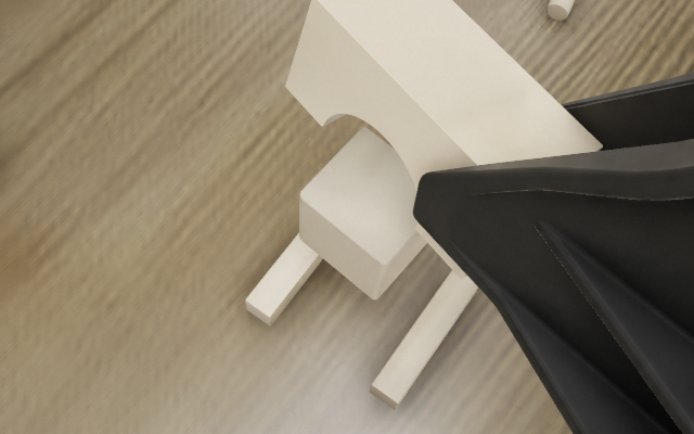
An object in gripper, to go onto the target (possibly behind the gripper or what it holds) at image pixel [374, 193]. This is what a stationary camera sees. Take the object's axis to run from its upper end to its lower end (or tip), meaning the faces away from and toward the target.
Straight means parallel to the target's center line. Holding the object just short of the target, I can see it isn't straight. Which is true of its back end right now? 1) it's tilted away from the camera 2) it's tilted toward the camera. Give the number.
1
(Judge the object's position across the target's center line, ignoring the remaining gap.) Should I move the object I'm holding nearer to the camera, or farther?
I should move it farther.
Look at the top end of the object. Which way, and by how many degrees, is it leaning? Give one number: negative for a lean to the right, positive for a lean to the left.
-9.2°
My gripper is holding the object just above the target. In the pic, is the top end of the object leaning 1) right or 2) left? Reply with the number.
1
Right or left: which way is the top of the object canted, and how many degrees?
Right, 9.2 degrees
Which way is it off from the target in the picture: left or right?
Right
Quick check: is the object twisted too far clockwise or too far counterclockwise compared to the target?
clockwise
